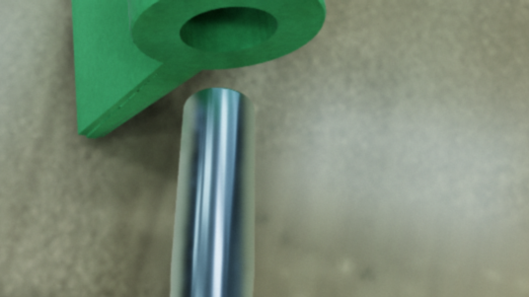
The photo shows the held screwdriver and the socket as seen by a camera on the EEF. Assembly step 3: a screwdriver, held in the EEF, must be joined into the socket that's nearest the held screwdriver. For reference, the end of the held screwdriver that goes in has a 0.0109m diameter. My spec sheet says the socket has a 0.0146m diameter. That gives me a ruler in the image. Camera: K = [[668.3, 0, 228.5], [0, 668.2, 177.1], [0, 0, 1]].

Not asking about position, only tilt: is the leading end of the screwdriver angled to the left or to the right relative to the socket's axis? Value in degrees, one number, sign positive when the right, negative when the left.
5.8
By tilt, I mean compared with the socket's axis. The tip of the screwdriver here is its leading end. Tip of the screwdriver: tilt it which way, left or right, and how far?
5.8° to the left
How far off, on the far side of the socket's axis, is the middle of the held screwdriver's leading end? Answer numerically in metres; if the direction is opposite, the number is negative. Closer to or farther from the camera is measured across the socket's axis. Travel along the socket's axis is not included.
0.0045
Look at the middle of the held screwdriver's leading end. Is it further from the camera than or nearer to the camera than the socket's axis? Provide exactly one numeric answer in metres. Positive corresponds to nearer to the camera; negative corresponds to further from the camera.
-0.0045
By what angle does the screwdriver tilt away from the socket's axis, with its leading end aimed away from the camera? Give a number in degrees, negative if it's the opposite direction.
19.5
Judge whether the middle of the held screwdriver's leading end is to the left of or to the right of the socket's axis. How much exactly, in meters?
Left, 0.0026 m
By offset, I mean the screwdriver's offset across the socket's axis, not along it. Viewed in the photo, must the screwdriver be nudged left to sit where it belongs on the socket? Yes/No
No
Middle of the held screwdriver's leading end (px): (219, 109)
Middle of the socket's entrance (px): (228, 30)
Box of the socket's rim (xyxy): [179, 6, 277, 51]
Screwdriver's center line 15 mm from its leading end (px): (216, 194)
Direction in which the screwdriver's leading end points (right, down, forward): [0.02, -0.84, 0.54]
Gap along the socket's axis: 0.0104 m
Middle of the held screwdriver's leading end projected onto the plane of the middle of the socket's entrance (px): (212, 45)
